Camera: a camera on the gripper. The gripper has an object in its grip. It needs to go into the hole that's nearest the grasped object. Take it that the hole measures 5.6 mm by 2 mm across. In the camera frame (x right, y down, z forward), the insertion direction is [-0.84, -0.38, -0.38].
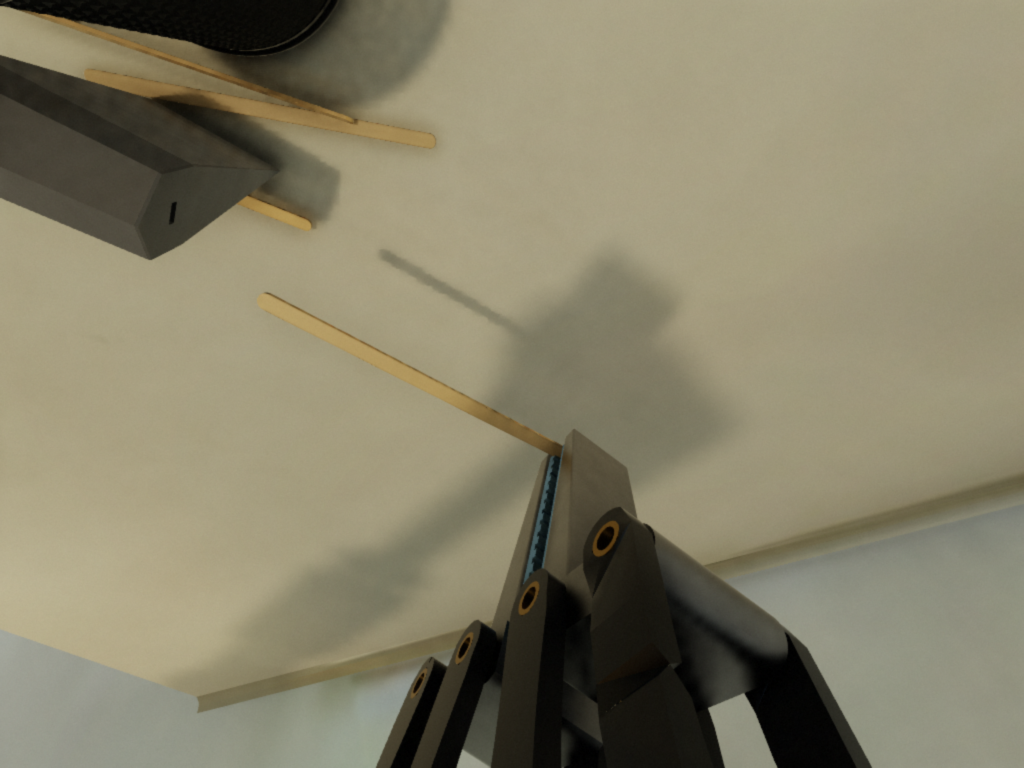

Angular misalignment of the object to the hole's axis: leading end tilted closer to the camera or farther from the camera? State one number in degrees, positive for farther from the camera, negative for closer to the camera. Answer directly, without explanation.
3.7
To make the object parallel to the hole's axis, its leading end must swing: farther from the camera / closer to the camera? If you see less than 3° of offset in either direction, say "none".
Closer
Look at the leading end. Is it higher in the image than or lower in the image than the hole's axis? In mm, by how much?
Lower, 10.4 mm
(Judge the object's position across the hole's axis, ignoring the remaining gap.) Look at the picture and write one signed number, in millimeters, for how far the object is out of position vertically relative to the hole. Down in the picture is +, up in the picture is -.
+10.4 mm
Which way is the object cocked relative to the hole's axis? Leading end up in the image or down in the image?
Up
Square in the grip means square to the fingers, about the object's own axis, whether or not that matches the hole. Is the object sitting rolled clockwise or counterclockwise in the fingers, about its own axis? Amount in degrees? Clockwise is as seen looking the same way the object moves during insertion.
Clockwise, 9.1°
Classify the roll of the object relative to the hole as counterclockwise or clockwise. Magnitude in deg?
Clockwise, 9.3°
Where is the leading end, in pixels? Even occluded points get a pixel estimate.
(258, 297)
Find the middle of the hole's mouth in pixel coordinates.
(172, 213)
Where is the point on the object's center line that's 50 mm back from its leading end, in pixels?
(429, 385)
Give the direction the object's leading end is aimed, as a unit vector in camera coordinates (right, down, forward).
[-0.83, -0.46, -0.32]
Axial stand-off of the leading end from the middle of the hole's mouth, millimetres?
22.1 mm
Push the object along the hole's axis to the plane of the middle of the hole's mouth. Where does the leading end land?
(157, 254)
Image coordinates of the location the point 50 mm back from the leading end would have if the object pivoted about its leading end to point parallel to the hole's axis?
(434, 372)
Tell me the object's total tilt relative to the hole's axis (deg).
5.9°
